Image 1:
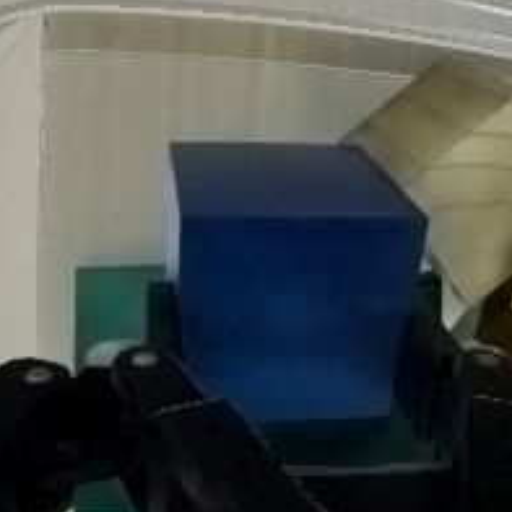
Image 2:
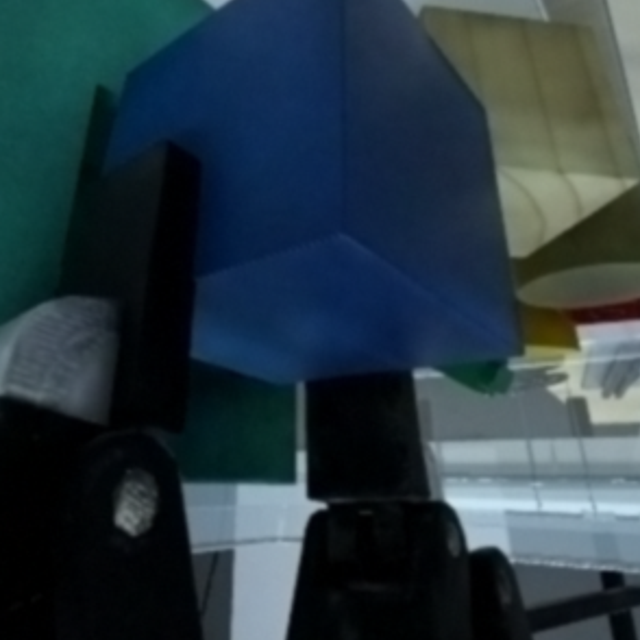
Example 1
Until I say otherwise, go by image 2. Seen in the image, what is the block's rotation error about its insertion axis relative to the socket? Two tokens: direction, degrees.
clockwise 4
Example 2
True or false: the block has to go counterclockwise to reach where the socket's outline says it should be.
True.
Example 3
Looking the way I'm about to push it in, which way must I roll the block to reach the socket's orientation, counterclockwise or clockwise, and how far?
Counterclockwise, 4°.
